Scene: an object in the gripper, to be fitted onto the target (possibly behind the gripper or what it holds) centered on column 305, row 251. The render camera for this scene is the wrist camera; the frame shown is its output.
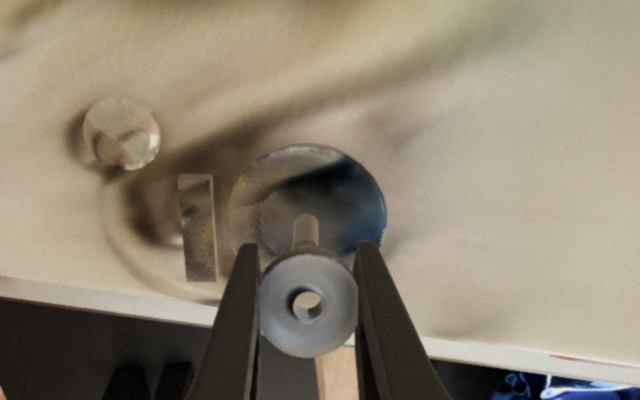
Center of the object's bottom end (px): [307, 294]
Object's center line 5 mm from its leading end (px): [308, 301]
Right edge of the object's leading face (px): [356, 295]
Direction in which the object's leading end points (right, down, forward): [-0.06, -0.13, 0.99]
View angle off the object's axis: 16°
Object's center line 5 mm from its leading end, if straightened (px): [306, 308]
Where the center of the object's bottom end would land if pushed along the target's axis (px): [307, 283]
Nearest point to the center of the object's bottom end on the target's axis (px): [304, 261]

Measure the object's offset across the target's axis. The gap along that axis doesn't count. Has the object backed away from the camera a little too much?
Yes

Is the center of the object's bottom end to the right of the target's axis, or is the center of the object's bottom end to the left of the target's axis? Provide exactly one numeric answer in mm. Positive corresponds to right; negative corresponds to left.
0.6

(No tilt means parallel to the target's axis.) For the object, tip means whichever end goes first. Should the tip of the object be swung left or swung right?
It should be swung right.

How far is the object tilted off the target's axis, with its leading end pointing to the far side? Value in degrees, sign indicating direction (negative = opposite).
18

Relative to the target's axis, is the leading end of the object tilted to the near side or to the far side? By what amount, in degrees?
Far side, 18°
